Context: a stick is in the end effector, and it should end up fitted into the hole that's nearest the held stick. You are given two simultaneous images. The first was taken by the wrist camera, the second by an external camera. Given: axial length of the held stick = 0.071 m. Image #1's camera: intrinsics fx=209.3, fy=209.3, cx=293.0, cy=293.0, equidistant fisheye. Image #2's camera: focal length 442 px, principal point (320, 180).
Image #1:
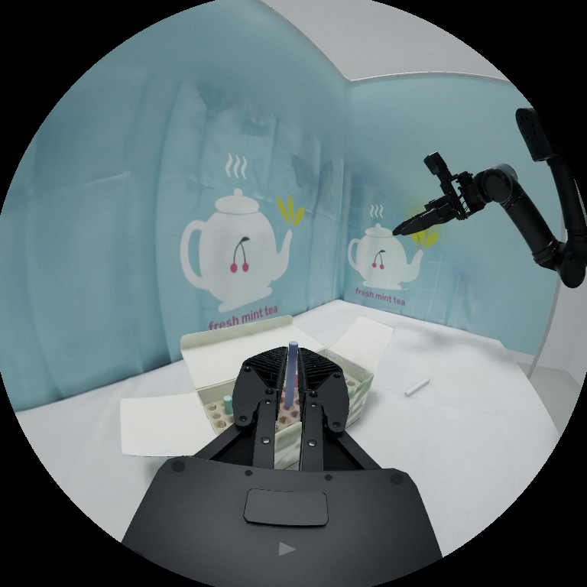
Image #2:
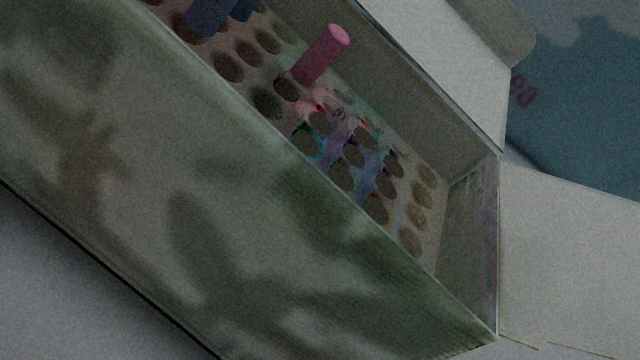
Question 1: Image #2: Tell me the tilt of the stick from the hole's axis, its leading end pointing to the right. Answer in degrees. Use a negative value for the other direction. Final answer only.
-2
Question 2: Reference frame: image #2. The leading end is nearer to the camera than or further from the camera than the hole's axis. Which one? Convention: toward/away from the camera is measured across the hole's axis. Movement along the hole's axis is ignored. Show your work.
Image #2: leading end at (200, 24), hole at (188, 32)
Image #1: leading end at (288, 404), hole at (290, 407)
Let g be the gap along the axis, d the offset away from image #2's camera, and s the offset to the right in image #2
s ≈ 1.3 mm
In image #2 it looks 3.3 mm out along the axis: 0.84 g + 0.55 d = 3.3
In image #1 it looks -1.8 mm across the axis (right is positive): -0.85 d + 0.52 s = -1.8
Solving: g = 2.0 mm, d = 2.9 mm
So: Further
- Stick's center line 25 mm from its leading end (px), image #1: (290, 385)
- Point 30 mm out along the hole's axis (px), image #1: (292, 385)
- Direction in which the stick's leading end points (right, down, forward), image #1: [-0.07, 0.97, 0.22]
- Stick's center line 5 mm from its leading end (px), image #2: (209, 10)
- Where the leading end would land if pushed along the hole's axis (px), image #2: (196, 29)
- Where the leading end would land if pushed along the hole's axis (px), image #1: (288, 405)
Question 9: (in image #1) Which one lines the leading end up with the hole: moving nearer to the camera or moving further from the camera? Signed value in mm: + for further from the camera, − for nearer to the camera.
-2.7
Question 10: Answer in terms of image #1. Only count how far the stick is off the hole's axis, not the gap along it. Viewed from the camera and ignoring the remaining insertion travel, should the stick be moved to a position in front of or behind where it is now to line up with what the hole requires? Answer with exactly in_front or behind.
in_front
